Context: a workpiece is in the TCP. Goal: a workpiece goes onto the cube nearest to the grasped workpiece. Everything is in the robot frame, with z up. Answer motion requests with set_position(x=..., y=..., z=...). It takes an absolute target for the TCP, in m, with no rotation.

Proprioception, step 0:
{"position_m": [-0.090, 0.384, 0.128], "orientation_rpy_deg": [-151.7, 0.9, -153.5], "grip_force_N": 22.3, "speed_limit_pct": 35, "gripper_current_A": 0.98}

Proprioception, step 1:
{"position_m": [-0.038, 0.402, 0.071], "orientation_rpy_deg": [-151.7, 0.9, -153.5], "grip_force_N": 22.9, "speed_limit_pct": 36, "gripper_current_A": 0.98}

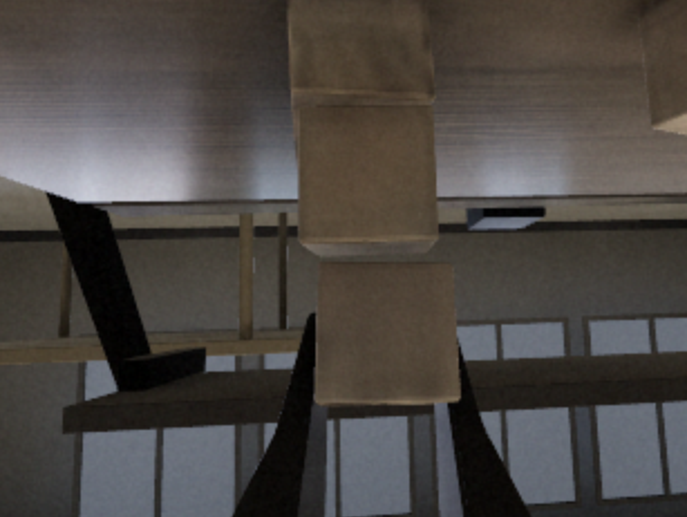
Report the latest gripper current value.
0.98 A
